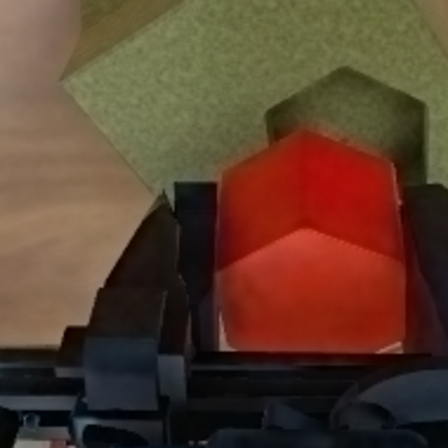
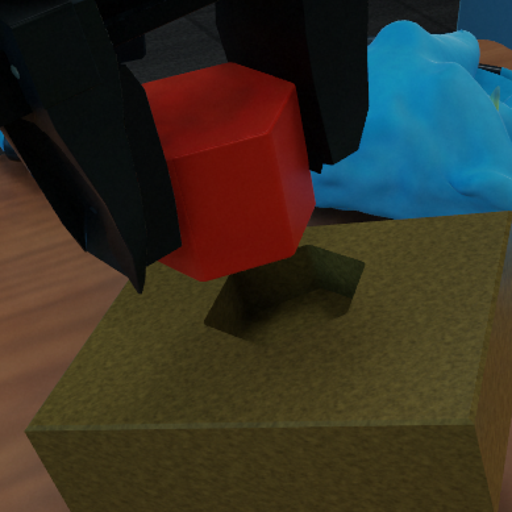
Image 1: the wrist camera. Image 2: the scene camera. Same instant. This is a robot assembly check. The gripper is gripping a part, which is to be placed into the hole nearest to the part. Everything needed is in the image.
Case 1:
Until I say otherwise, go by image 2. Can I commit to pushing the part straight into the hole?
No. Swing the part's tail end 5° to the left and 6° away from the viewer, pivoting on its leading end. Shift the part 6.2 mm to the right and 3.8 mm away from the viewer. Then push it straight in.
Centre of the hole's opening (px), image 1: [347, 148]
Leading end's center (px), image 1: [309, 204]
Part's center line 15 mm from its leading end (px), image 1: [310, 260]
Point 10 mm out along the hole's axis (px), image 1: [348, 174]
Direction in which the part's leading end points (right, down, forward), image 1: [0.00, -0.68, 0.74]
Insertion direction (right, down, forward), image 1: [0.03, -0.57, 0.82]
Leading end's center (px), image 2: [229, 227]
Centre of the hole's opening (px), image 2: [285, 292]
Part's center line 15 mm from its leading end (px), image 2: [213, 161]
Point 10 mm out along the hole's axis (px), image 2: [271, 253]
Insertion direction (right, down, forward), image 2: [0.22, 0.81, 0.55]
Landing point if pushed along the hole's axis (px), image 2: [259, 311]
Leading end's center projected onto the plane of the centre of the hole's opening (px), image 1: [311, 149]

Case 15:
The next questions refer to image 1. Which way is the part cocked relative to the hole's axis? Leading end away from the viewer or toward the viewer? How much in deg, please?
Toward, 8°

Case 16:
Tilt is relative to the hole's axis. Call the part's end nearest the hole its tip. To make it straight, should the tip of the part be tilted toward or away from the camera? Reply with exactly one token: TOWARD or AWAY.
AWAY
